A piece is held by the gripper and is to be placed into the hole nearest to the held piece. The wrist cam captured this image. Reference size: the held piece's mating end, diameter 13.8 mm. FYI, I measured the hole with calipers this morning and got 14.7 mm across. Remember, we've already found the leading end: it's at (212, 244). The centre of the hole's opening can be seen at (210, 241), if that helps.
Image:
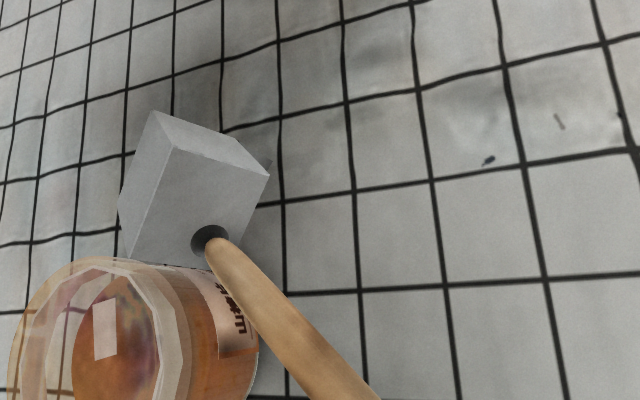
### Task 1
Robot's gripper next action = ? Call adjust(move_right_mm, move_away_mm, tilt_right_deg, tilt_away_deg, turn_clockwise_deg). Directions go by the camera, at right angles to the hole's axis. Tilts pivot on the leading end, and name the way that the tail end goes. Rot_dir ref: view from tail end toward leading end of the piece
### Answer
adjust(-0.4, 0.8, -10, -18, 0)
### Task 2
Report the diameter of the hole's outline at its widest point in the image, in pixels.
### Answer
40
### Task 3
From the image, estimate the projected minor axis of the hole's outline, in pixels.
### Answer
32
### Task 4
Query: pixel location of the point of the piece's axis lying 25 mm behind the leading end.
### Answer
(250, 288)
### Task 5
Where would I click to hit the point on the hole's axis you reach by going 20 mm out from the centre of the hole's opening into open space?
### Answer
(225, 270)
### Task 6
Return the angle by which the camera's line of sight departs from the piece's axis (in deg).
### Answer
53
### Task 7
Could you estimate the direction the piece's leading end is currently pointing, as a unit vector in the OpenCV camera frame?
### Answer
[-0.65, -0.56, 0.51]
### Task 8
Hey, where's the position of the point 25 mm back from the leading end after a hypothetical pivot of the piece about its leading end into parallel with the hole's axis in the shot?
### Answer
(232, 282)
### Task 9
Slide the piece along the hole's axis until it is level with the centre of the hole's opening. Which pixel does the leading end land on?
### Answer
(210, 239)
